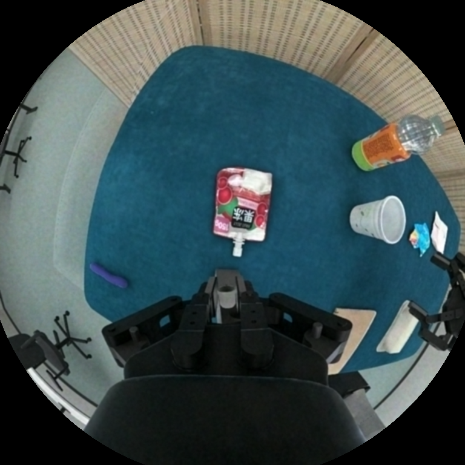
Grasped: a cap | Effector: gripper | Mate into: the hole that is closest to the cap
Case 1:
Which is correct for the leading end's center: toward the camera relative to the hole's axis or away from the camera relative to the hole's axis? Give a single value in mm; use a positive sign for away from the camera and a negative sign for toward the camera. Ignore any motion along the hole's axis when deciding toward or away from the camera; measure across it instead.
+4.1
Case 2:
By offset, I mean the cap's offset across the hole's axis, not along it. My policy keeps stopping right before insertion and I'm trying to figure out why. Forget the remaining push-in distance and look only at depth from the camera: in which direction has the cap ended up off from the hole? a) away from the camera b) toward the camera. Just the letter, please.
a
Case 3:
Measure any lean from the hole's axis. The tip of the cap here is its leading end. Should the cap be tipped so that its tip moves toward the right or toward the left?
Its tip should move toward the left.
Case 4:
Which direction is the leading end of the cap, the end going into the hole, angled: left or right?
right
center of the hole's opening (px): (239, 313)
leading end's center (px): (227, 305)
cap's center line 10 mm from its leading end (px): (227, 295)
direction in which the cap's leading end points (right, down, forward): [0.06, 1.00, 0.05]
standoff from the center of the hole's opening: 4.7 mm
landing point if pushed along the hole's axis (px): (227, 309)
